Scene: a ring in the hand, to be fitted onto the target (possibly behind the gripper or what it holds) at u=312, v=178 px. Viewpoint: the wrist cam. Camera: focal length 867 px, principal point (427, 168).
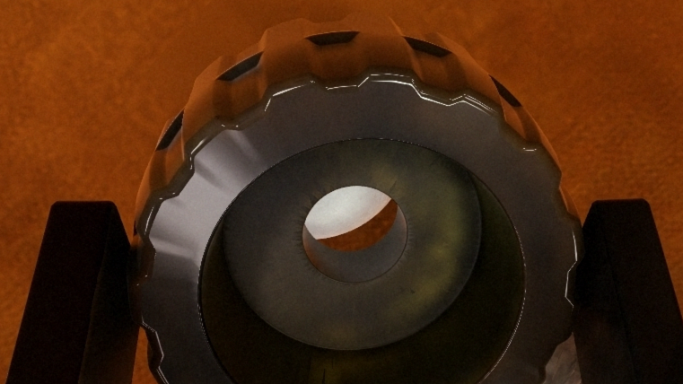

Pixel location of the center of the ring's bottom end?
(349, 205)
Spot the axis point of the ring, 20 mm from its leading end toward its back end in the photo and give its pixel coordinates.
(359, 256)
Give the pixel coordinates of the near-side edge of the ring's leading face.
(334, 11)
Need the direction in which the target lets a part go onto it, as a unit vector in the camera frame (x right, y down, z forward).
[-0.14, -0.40, 0.91]
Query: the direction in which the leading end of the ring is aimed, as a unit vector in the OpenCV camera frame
[-0.15, -0.32, 0.94]
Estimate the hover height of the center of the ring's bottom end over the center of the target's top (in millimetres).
7.1
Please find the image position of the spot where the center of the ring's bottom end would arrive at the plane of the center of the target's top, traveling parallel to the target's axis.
(347, 186)
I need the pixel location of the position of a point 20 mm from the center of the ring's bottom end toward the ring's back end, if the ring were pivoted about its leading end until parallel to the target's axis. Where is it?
(357, 267)
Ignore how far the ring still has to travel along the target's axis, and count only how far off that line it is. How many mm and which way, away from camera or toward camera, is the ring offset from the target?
2.0 mm away from the camera.
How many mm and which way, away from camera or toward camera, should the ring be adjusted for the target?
2.0 mm toward the camera.
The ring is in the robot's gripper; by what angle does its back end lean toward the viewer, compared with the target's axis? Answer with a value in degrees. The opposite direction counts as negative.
4.9
